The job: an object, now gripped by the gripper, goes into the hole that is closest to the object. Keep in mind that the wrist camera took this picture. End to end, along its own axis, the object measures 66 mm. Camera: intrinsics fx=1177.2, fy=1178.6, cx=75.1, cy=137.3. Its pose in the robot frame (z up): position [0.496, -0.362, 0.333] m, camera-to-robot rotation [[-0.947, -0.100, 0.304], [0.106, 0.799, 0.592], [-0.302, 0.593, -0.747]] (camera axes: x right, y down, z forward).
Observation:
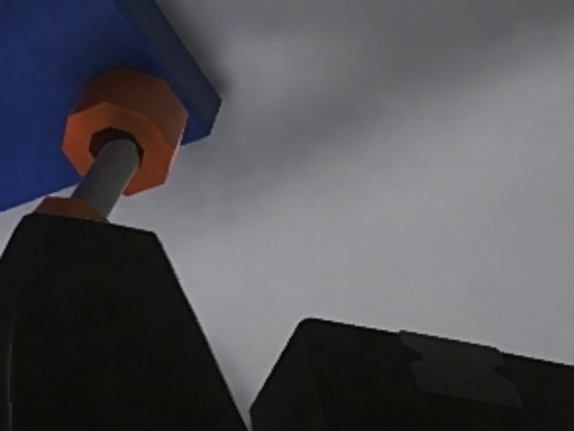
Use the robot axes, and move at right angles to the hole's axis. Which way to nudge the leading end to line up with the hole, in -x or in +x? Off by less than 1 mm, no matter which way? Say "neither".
+x
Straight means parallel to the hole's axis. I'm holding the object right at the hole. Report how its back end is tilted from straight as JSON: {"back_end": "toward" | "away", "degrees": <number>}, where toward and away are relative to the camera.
{"back_end": "toward", "degrees": 6}
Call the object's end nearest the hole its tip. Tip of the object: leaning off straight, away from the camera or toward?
Away
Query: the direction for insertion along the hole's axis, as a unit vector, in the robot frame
[0.00, 0.00, -1.00]
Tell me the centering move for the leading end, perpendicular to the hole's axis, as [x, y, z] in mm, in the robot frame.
[3.1, 3.4, 0.0]
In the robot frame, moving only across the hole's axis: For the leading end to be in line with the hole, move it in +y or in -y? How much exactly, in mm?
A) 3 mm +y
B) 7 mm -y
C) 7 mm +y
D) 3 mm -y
A
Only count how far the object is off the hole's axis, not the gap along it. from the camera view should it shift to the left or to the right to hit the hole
to the left
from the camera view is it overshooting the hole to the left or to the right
to the right
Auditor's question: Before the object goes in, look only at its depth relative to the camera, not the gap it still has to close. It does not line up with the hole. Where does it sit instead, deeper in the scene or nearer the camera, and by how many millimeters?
Nearer the camera, 4 mm
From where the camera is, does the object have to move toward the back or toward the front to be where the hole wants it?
back
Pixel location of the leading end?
(127, 146)
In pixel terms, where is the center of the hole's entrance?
(116, 150)
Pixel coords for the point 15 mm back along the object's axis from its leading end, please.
(99, 190)
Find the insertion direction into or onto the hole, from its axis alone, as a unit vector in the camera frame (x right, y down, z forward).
[0.30, -0.59, 0.75]
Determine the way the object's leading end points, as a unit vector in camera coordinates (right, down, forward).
[0.34, -0.48, 0.81]
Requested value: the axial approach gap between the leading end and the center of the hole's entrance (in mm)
3
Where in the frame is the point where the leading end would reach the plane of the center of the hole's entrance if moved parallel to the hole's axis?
(131, 137)
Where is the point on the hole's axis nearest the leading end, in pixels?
(111, 160)
